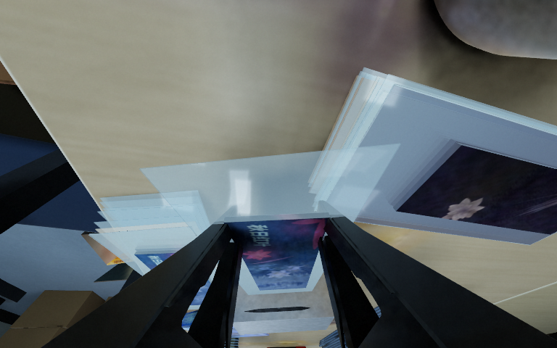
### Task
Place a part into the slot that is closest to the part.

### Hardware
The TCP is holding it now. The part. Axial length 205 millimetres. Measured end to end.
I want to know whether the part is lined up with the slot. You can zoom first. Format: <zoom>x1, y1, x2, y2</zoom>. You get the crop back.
<zoom>70, 18, 400, 348</zoom>
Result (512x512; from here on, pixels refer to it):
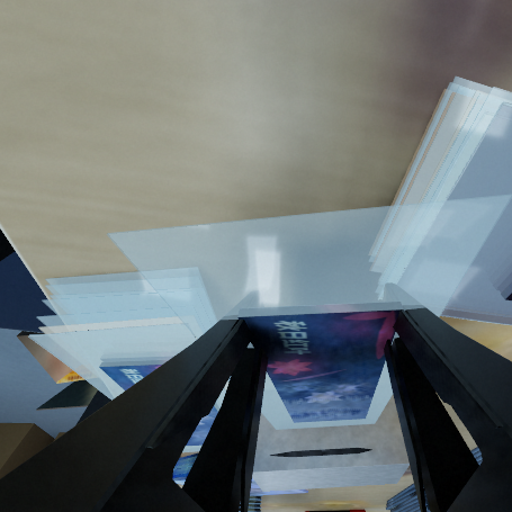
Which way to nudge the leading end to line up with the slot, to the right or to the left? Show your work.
Leading end at (325, 426), slot at (321, 452)
Gap along the axis ≈ 11.3 mm
Pushed straight in, it lands at (325, 431)
Its miss has a component of 4.8 px to the right
Scale that way ≈ 1.32 px/mm
Offset = 4.8 / 1.32 = 3.6 mm
Answer: Left
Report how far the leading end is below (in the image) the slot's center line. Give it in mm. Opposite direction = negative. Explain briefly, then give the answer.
Leading end at (325, 426), slot at (321, 452)
Gap along the axis ≈ 11.3 mm
Pushed straight in, it lands at (325, 431)
Its miss has a component of 20.6 px toward the top of the picture
Scale that way ≈ 1.62 px/mm
Offset = 20.6 / 1.62 = 12.7 mm
Answer: -12.7
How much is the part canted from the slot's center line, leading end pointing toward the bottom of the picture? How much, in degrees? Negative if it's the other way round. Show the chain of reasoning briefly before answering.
Leading end at (325, 426)
50 mm back along its center line: (324, 410)
If it were straight, that would be at (324, 397)
The difference has a component of 11.9 px toward the bottom of the picture
At about 1.77 px/mm, that's 11.9 / 1.77 = 6.7 mm
Its back end leans asin(6.7 / 50) = 8° that way, so its leading end points toward the top of the picture
Answer: -8
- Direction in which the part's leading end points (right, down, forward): [0.02, 0.71, 0.70]
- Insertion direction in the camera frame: [0.02, 0.80, 0.60]
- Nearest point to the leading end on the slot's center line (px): (320, 447)
